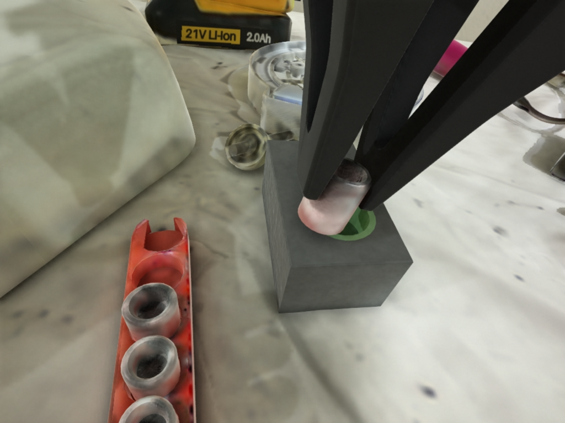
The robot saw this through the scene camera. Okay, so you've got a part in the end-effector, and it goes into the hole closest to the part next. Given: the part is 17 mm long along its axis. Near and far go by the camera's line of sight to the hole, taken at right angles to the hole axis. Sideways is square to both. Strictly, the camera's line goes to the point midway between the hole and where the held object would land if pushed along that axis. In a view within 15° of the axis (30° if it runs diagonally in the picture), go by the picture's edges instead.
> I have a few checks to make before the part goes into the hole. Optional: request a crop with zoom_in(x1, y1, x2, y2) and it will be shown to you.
zoom_in(190, 120, 410, 340)
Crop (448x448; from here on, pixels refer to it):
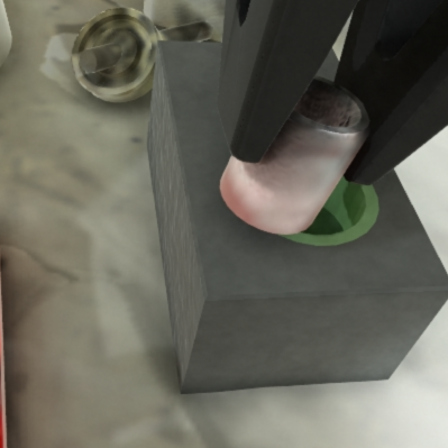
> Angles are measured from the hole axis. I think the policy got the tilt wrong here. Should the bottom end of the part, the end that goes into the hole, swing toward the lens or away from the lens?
away
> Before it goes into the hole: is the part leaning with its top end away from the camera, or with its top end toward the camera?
away
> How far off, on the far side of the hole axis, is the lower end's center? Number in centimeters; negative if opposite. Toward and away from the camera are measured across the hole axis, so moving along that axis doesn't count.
-1.12
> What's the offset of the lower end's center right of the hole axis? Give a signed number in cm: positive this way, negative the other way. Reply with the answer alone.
-0.52
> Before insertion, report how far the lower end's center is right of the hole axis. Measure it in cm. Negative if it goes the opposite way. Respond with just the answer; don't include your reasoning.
-0.52
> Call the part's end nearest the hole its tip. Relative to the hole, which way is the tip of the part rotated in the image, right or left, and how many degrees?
Left, 7.7 degrees
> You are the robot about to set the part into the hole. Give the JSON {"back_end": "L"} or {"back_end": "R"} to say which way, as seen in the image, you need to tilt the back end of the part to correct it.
{"back_end": "L"}
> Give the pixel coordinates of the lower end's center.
(267, 197)
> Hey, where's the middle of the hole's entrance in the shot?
(308, 191)
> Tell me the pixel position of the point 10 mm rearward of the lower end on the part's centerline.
(296, 142)
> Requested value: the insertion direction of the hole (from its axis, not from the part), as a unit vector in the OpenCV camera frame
[-0.13, 0.69, 0.71]
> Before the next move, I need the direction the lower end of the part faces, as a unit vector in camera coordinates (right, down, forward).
[-0.29, 0.72, 0.63]
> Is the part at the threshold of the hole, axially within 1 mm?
no
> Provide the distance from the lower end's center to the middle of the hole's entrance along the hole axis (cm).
0.67
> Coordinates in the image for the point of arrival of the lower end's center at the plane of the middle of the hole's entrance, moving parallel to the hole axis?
(257, 229)
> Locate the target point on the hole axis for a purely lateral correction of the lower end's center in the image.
(320, 160)
